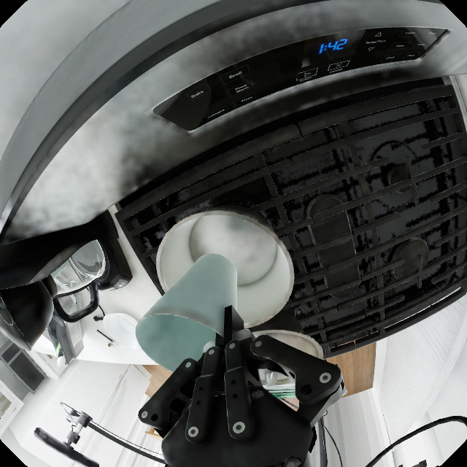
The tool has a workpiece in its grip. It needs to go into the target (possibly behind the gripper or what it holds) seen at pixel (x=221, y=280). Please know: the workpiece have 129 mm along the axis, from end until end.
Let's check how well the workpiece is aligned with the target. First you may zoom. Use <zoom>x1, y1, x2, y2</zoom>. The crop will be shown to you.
<zoom>70, 160, 350, 440</zoom>
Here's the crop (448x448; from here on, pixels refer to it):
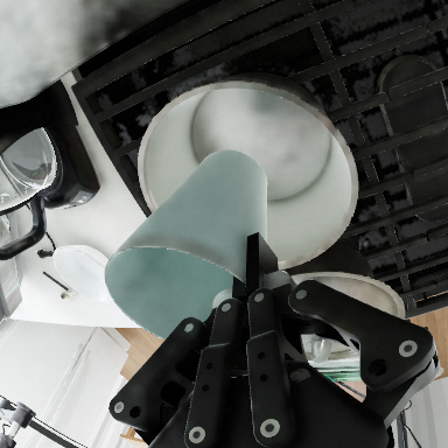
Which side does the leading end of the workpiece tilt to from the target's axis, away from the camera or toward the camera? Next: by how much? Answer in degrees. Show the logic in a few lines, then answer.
Leading end at [232, 179]
50 mm back along its center line: [217, 216]
If it were straight, that would be at [216, 216]
The difference has a component of 0.6 px away from the camera
At about 1.1 px/mm, that's 0.6 / 1.1 = 0.5 mm
Its back end leans asin(0.5 / 50) = 1° that way, so its leading end points toward the camera
So: 1° toward
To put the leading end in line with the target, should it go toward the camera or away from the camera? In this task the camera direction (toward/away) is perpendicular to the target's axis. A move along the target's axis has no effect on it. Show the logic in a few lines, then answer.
Leading end at [232, 179], target at [242, 192]
Gap along the axis ≈ 3.3 mm
Pushed straight in, it lands at [233, 177]
Its miss has a component of 11.2 px toward the camera
Scale that way ≈ 1.0 px/mm
Offset = 11.2 / 1.0 = 11.2 mm
So: Away
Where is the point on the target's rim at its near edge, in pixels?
[281, 96]
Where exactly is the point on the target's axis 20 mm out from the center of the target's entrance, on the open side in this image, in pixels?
[237, 206]
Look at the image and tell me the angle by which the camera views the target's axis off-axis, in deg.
35
